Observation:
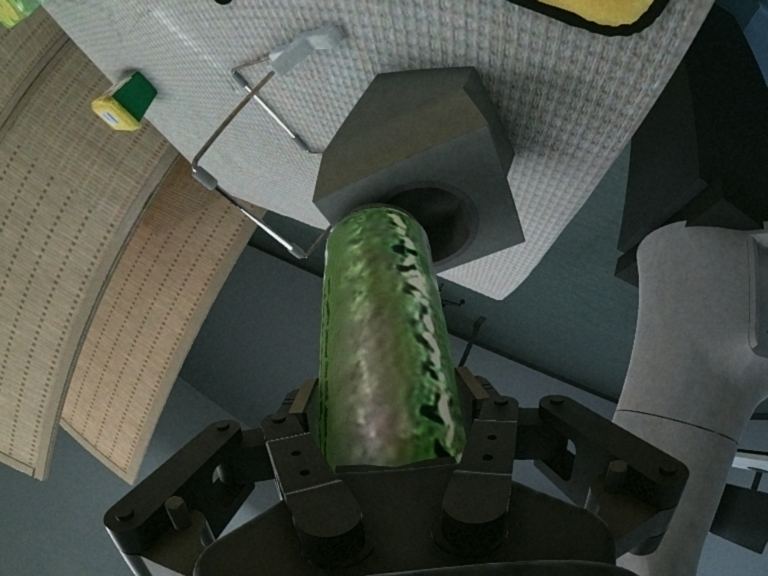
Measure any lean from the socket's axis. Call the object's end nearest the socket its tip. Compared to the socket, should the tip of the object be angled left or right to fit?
Right.
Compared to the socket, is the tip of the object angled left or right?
Left.
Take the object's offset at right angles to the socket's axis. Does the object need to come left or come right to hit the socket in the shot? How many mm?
Right, 26.8 mm
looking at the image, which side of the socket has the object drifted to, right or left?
left
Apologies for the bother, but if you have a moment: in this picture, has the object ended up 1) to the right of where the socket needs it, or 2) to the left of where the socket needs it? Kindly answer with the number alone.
2
